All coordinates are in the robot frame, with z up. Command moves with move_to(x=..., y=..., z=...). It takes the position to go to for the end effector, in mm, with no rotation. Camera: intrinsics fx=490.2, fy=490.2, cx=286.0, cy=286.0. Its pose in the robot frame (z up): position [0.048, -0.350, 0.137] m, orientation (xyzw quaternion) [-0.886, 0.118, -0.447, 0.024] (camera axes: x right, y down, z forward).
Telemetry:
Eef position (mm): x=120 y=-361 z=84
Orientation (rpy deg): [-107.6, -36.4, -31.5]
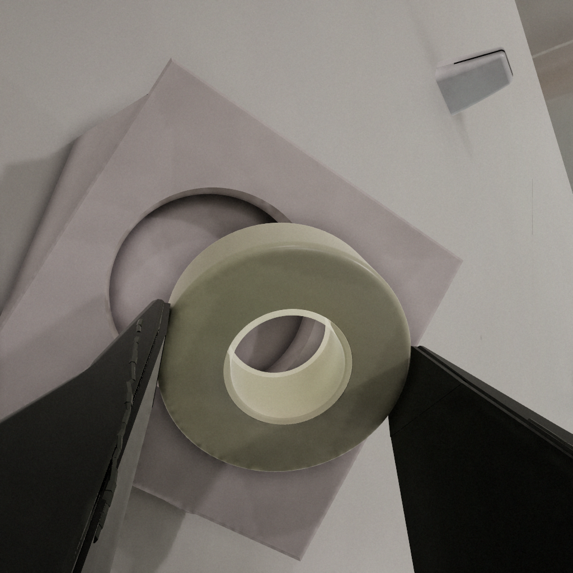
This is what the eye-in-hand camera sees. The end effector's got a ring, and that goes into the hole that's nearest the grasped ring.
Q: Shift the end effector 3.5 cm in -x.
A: move_to(x=85, y=-361, z=84)
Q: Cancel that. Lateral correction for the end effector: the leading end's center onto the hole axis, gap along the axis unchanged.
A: move_to(x=113, y=-352, z=78)
